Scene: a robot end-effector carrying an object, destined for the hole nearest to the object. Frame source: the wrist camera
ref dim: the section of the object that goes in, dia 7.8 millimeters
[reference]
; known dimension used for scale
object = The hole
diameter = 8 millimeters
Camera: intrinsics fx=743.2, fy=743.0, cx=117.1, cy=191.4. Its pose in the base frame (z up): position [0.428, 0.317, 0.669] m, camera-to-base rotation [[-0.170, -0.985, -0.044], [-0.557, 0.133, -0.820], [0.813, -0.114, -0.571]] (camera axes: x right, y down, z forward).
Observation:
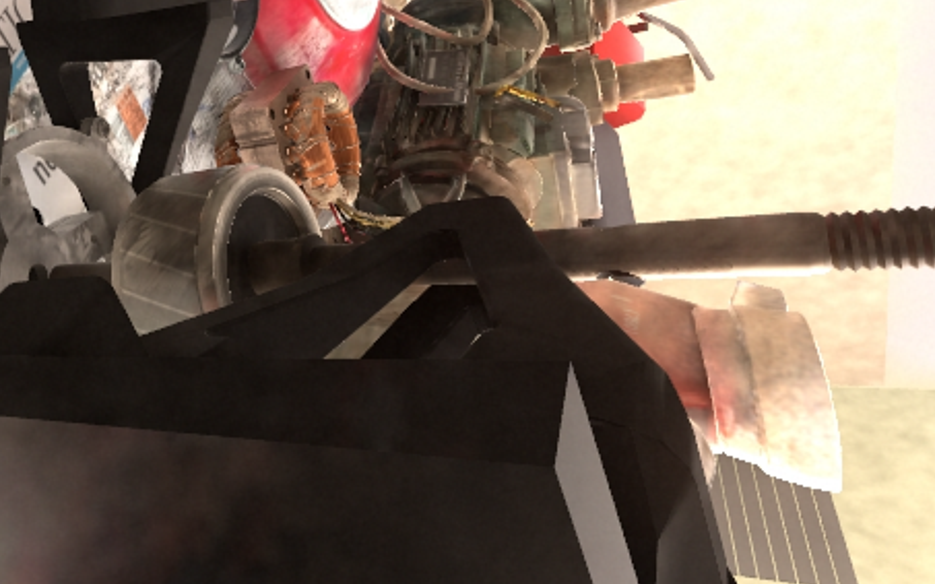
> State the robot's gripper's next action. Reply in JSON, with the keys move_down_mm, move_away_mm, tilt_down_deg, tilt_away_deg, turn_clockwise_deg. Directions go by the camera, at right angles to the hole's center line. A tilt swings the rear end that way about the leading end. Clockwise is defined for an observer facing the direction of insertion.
{"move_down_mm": -0.5, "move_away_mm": -3.7, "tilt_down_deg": 0, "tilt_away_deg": 9, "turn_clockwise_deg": 0}

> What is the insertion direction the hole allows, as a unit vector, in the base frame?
[0.00, 0.00, -1.00]

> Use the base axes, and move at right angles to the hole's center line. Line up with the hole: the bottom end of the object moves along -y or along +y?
+y

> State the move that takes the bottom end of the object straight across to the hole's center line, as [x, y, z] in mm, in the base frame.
[1.2, 3.6, 0.0]
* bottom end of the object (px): [60, 279]
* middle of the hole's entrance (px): [38, 278]
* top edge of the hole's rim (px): [37, 263]
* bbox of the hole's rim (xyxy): [28, 263, 48, 293]
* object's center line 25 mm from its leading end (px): [126, 275]
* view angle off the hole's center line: 49°
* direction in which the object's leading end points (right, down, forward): [-0.71, 0.11, 0.69]
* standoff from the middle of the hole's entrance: 4.4 mm
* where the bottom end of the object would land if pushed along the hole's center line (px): [47, 279]
